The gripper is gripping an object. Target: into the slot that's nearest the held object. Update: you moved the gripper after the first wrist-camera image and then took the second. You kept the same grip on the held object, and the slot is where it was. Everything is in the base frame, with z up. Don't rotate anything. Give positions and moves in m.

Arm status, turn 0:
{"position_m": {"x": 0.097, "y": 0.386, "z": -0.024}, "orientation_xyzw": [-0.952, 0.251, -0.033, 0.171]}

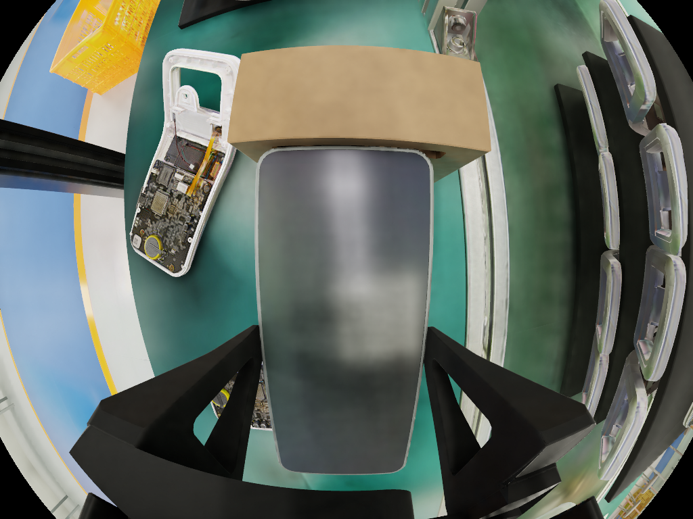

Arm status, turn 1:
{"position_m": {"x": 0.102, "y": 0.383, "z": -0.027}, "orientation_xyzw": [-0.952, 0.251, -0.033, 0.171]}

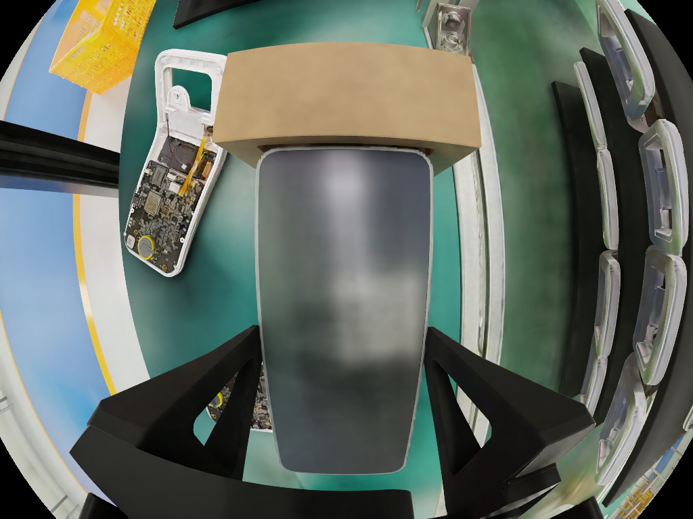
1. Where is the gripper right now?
{"x": 0.102, "y": 0.383, "z": -0.027}
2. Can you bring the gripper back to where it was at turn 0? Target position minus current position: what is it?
{"x": -0.005, "y": 0.003, "z": 0.003}
